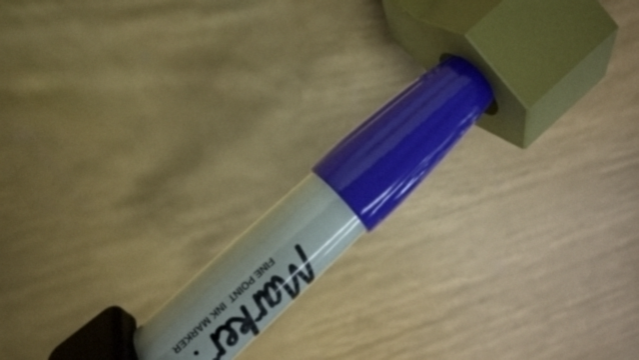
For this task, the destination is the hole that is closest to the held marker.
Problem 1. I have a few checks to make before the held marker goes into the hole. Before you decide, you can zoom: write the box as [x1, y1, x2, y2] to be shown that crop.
[290, 0, 610, 320]
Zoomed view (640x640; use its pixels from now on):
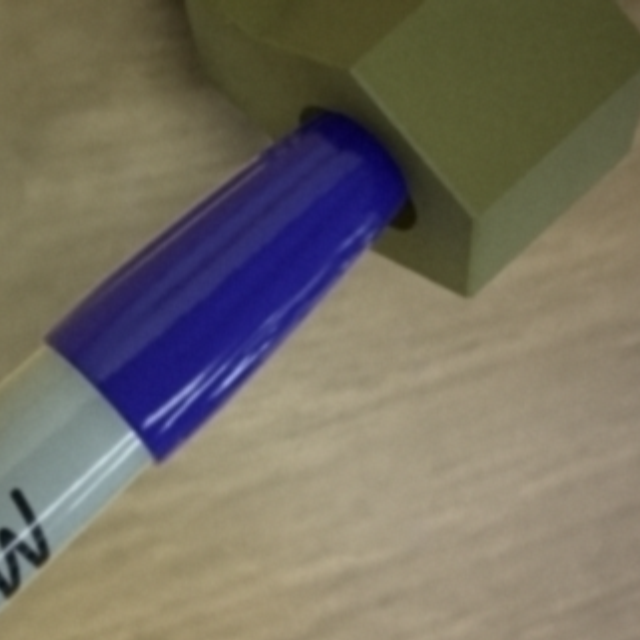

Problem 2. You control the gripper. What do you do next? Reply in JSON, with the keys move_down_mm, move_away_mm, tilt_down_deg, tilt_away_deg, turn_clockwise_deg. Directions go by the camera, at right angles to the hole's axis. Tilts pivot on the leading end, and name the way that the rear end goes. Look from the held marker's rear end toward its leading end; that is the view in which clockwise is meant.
{"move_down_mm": 0.5, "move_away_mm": 6.7, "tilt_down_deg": -1, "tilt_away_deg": 1, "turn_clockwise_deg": 0}

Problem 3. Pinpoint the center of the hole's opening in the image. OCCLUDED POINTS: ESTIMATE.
(356, 168)

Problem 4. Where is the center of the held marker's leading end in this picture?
(362, 157)

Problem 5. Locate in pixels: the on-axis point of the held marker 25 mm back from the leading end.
(215, 293)

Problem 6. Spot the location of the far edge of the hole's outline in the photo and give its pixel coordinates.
(337, 186)

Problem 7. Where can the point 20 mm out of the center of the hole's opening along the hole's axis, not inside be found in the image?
(241, 272)

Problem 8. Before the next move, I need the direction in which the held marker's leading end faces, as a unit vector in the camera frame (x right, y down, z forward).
[0.73, -0.67, 0.10]

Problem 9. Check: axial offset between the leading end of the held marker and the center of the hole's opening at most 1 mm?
Yes

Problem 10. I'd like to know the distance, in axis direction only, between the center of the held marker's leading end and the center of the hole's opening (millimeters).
0.8

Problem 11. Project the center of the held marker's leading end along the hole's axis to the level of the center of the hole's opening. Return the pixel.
(367, 153)

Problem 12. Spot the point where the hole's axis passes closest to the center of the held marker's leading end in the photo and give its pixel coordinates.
(351, 173)
